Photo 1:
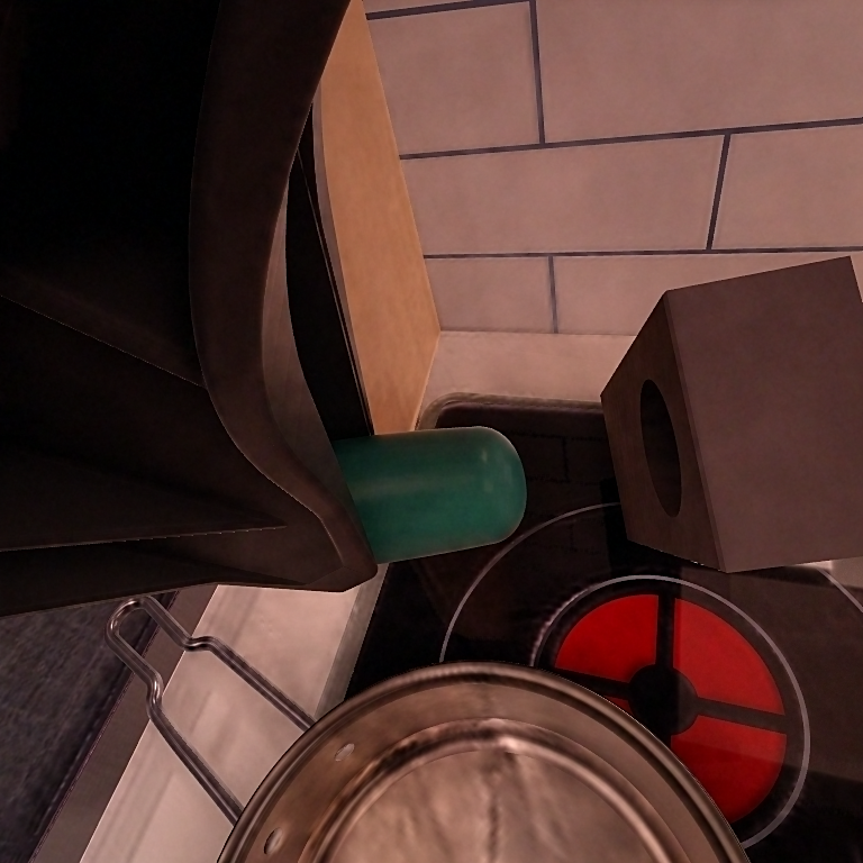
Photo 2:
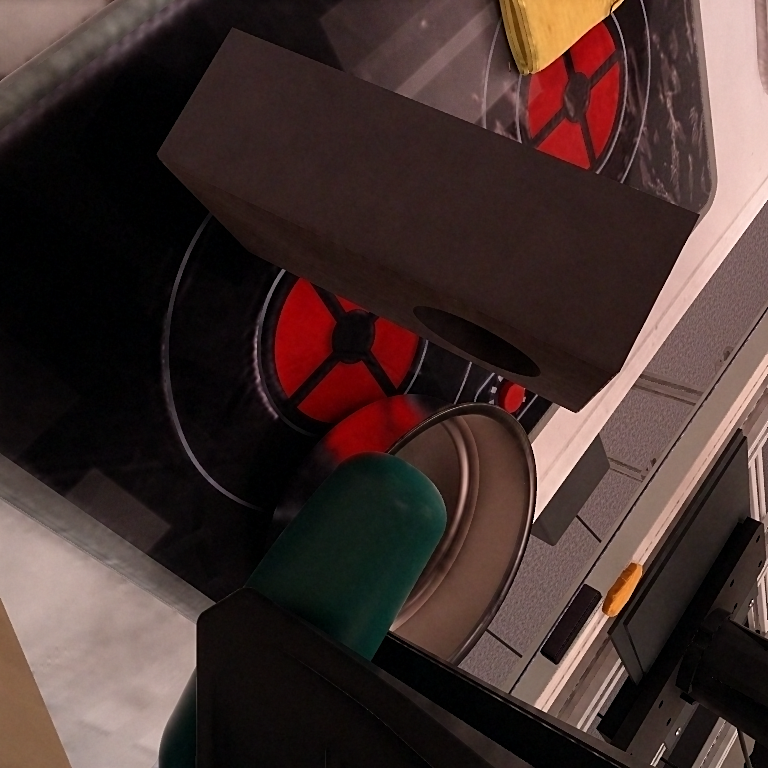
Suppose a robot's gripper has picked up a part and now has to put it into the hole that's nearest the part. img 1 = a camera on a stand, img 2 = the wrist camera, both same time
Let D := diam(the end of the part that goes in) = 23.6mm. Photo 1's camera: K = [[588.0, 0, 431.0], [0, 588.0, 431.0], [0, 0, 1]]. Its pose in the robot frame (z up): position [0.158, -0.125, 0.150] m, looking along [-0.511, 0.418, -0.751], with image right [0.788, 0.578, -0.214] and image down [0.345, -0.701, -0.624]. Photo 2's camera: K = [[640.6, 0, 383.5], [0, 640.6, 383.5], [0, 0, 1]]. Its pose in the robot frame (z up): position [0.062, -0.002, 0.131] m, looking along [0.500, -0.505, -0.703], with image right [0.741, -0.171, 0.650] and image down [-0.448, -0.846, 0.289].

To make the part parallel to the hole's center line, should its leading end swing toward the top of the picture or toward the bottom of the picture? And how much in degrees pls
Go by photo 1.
0 degrees

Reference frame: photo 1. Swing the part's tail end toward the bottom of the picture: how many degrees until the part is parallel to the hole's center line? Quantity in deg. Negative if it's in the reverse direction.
0

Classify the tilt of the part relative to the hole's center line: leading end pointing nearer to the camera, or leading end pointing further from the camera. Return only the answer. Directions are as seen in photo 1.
Nearer

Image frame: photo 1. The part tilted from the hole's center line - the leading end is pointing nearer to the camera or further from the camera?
Nearer

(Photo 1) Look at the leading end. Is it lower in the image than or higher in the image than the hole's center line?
Lower

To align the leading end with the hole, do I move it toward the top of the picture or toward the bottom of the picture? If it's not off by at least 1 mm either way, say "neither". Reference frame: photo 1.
Up
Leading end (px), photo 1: (525, 478)
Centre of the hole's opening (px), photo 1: (658, 448)
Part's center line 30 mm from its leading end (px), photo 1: (375, 500)
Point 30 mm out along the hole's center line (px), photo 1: (497, 473)
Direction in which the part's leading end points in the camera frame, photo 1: [0.97, -0.16, -0.20]
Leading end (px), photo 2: (410, 464)
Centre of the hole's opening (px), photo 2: (475, 342)
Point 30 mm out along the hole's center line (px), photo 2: (397, 488)
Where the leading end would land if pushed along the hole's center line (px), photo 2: (474, 344)
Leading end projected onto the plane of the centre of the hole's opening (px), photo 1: (660, 458)
